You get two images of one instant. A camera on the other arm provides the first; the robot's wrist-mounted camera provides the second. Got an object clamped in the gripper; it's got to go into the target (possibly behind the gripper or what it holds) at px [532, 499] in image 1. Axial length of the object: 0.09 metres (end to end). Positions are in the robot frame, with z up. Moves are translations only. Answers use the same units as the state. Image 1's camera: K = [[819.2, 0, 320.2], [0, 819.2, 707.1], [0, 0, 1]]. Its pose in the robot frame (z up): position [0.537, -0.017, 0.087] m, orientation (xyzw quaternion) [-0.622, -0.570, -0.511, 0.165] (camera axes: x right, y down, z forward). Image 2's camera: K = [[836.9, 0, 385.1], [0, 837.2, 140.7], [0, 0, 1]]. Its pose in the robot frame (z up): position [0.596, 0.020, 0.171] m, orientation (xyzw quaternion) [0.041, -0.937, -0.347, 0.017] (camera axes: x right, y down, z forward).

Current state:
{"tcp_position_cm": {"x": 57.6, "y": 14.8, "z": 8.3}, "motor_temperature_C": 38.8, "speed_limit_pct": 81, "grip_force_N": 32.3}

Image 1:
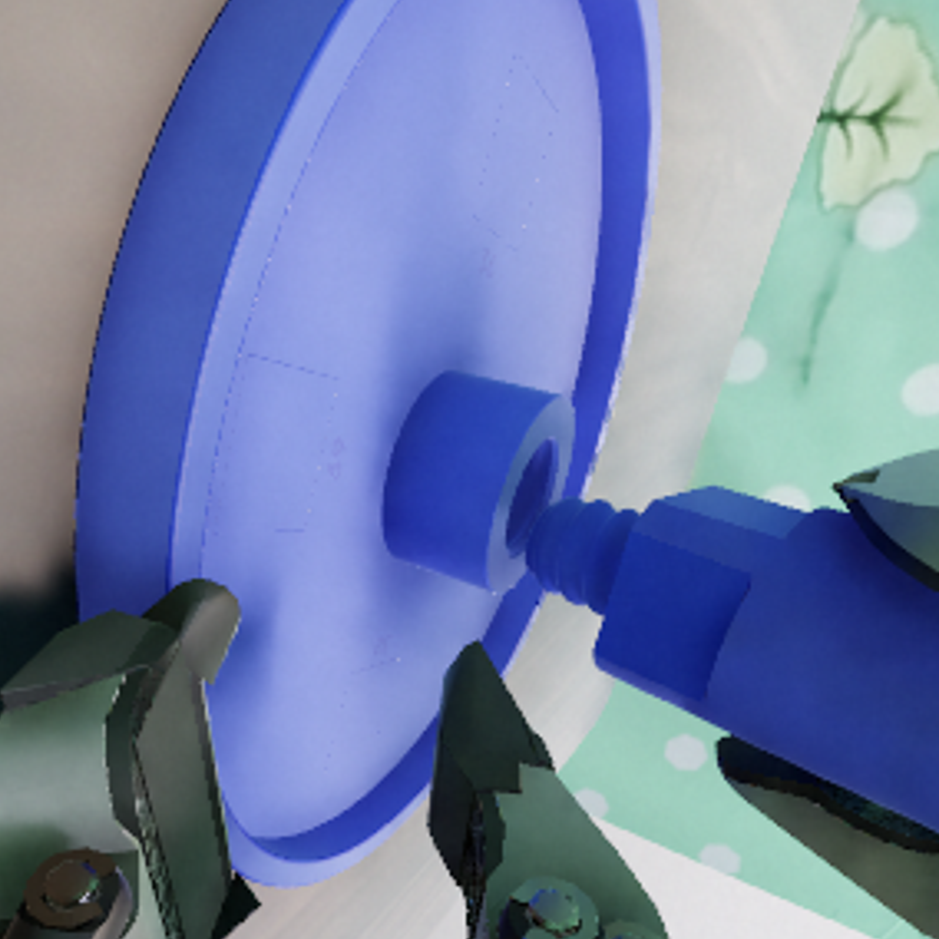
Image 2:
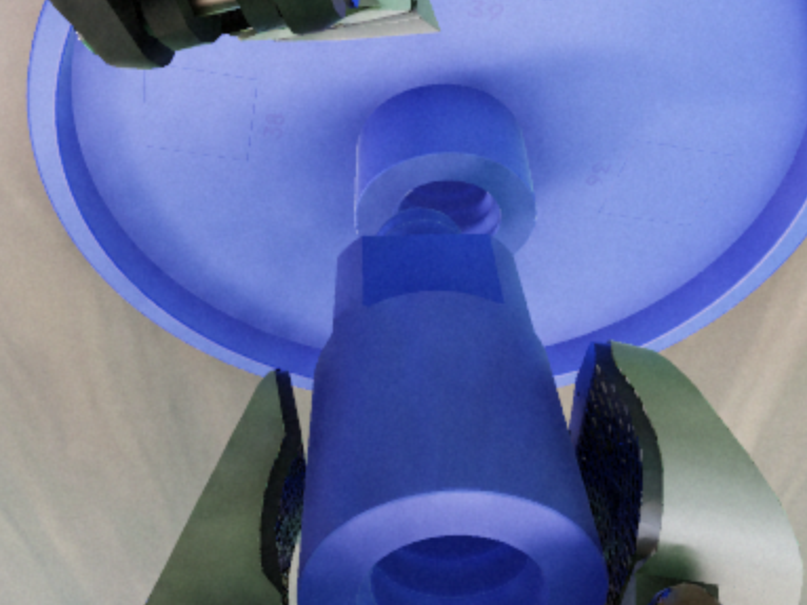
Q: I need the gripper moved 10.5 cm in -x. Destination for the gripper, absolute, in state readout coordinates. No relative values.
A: {"x": 47.1, "y": 14.8, "z": 8.3}
